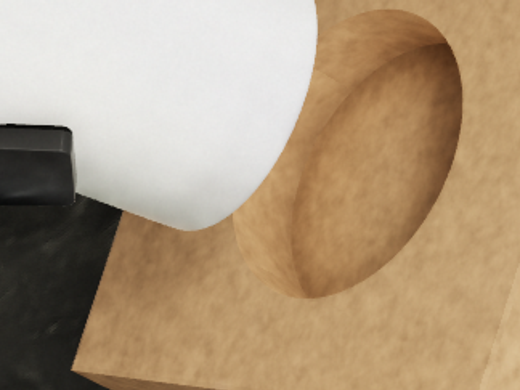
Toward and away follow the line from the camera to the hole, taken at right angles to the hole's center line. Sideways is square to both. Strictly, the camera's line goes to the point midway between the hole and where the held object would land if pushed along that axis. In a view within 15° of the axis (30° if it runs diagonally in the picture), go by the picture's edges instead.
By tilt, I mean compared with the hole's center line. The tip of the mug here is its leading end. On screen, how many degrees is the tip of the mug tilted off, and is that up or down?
5°, up

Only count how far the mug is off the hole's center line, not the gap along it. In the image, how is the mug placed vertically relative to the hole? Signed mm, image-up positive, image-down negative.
-1 mm

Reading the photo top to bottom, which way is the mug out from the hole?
Toward the bottom

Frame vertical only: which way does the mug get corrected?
Toward the top

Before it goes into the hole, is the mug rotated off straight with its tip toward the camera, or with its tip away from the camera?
It's rotated with its tip toward the camera.
